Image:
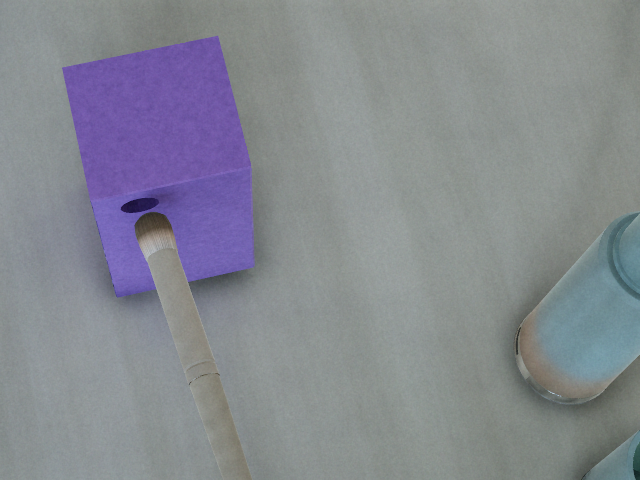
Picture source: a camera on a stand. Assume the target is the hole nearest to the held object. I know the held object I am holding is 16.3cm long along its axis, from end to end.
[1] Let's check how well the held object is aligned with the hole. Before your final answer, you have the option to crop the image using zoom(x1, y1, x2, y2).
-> zoom(40, 120, 250, 330)
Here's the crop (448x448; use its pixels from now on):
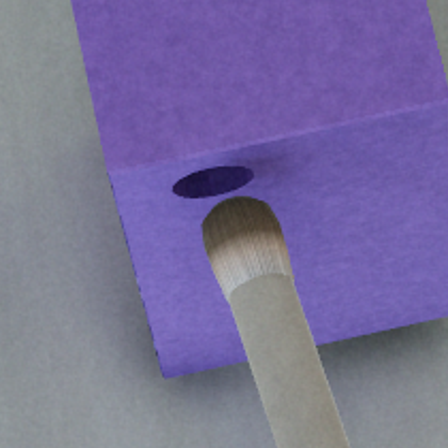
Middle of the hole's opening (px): [213, 182]
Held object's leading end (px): [231, 203]
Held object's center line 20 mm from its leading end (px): [276, 337]
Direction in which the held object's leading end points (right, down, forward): [-0.33, -0.86, 0.39]
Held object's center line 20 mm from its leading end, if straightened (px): [263, 344]
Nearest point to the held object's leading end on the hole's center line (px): [222, 224]
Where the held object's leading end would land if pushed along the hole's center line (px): [221, 160]
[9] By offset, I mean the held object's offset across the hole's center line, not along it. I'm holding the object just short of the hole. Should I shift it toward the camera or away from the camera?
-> I should shift it away from the camera.
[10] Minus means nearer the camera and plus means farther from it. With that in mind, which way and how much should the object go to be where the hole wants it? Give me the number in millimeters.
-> +6.3 mm
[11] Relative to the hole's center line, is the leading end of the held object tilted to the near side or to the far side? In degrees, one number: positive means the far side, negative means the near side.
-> +2.8
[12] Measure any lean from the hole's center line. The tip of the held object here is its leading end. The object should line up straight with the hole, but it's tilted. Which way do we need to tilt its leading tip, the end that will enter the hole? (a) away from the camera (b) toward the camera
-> b
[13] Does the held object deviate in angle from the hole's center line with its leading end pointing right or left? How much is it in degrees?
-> 5.3° left
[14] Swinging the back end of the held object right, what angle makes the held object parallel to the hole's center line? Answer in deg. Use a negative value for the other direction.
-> -5.3
